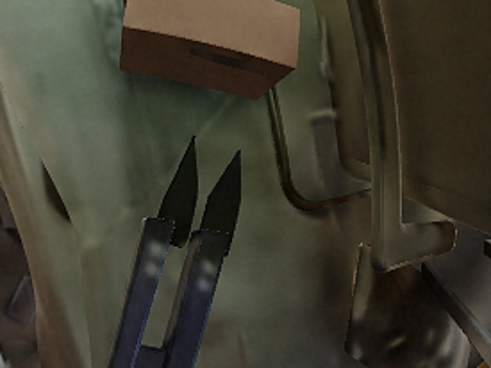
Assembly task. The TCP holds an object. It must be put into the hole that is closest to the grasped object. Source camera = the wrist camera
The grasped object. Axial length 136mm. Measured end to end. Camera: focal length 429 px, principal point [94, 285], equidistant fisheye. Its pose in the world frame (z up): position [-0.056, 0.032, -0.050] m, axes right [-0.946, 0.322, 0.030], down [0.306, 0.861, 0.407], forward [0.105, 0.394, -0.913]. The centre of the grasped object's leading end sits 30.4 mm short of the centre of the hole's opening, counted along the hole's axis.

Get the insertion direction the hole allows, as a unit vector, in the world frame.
[-0.48, -0.84, -0.27]
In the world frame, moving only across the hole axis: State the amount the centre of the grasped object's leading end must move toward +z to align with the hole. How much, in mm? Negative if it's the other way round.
-6.5
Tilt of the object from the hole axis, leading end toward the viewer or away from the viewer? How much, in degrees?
Away, 6.0 deg
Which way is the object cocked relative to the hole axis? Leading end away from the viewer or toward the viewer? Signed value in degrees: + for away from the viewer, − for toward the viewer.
6.0
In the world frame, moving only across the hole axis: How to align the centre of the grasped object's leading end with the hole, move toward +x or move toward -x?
-x
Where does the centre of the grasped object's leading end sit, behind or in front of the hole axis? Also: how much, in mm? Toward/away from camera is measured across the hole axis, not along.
In front, 7.3 mm
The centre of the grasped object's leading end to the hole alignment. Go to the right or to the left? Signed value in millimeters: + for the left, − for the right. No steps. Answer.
-0.4
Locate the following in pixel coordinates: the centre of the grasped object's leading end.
[217, 142]
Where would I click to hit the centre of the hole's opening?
[229, 61]
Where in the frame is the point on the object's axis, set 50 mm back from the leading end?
[176, 305]
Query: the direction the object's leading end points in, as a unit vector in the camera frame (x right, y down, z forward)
[0.26, -0.97, -0.05]
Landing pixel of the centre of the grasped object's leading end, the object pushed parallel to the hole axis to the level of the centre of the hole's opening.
[229, 52]
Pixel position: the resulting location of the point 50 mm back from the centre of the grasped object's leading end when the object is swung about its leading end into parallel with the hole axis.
[186, 306]
